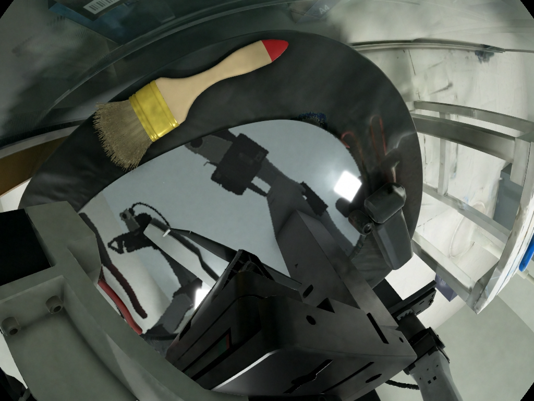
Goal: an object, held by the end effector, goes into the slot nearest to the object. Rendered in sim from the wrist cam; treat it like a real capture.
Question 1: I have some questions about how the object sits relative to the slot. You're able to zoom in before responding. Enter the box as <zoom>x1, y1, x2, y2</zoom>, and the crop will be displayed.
<zoom>240, 220, 340, 320</zoom>
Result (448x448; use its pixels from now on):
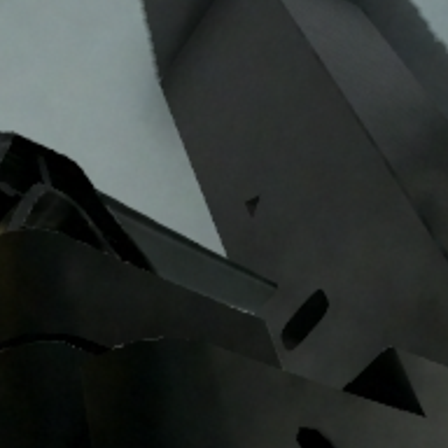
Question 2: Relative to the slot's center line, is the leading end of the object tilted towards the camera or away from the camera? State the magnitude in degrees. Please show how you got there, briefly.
Leading end at (264, 298)
20 mm back along its center line: (171, 259)
If it were straight, that would be at (166, 270)
The difference has a component of 1.2 px towards the camera
At about 3.19 px/mm, that's 1.2 / 3.19 = 0.4 mm
Its back end leans asin(0.4 / 20) = 1° that way, so its leading end points away from the camera
Answer: Away, 1°
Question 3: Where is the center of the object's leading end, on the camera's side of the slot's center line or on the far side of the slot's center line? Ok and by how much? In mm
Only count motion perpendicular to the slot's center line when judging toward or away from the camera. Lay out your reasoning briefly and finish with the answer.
Leading end at (264, 298), slot at (304, 320)
Gap along the axis ≈ 12.6 mm
Pushed straight in, it lands at (319, 313)
Its miss has a component of 12.8 px towards the camera
Scale that way ≈ 3.52 px/mm
Offset = 12.8 / 3.52 = 3.6 mm
Answer: Camera's side, 3.6 mm
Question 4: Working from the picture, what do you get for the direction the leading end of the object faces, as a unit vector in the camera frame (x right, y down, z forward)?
[0.80, 0.50, 0.33]
